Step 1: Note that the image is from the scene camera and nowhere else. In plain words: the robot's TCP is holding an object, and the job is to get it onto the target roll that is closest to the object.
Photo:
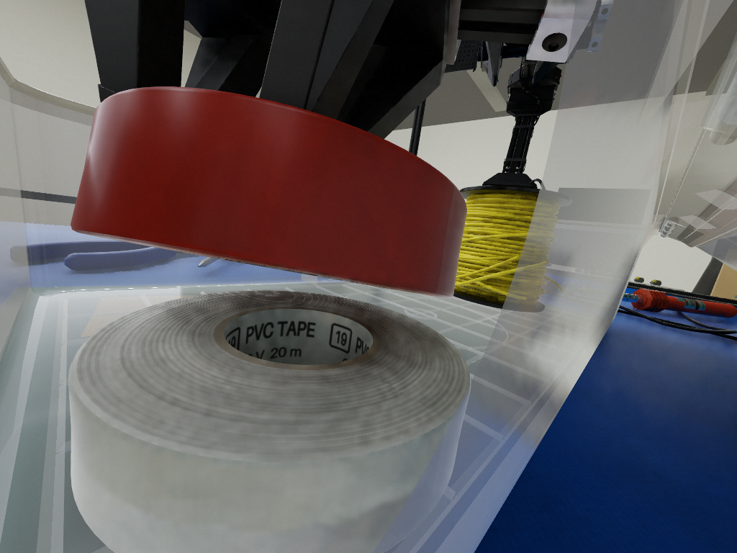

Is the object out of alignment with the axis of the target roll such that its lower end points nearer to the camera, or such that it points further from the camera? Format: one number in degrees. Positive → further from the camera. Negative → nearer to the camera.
-11

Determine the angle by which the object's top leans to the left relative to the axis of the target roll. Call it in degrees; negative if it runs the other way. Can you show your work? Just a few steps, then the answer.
Lower end at (292, 271)
10 mm back along its center line: (300, 229)
If it were straight, that would be at (296, 228)
The difference has a component of 3.2 px to the right
At about 4.48 px/mm, that's 3.2 / 4.48 = 0.7 mm
Its top leans asin(0.7 / 10) = 4° that way, so its lower end points to the left
Final answer: -4

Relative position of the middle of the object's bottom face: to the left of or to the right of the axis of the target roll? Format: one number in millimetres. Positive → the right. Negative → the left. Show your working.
Lower end at (292, 271), target roll at (302, 330)
Gap along the axis ≈ 12.3 mm
Pushed straight on, it lands at (287, 321)
Its miss has a component of 16.5 px to the left
Scale that way ≈ 4.42 px/mm
Offset = 16.5 / 4.42 = 3.7 mm
Final answer: -3.7

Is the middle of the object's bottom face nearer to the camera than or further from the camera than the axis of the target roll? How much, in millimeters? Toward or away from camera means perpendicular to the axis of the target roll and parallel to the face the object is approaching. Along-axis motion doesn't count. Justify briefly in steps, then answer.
Lower end at (292, 271), target roll at (302, 330)
Gap along the axis ≈ 12.3 mm
Pushed straight on, it lands at (287, 321)
Its miss has a component of 7.6 px further from the camera
Scale that way ≈ 1.53 px/mm
Offset = 7.6 / 1.53 = 5.0 mm
Final answer: 5.0 mm further

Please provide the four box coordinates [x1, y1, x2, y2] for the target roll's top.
[68, 289, 473, 461]

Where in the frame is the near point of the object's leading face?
(287, 268)

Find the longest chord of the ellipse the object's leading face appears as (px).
389

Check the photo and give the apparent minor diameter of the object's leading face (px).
7

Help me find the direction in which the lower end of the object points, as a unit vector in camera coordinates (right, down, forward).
[-0.17, 0.98, -0.03]

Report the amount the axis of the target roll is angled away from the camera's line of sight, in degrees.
69

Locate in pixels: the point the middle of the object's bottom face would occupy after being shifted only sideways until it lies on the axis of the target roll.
(308, 277)
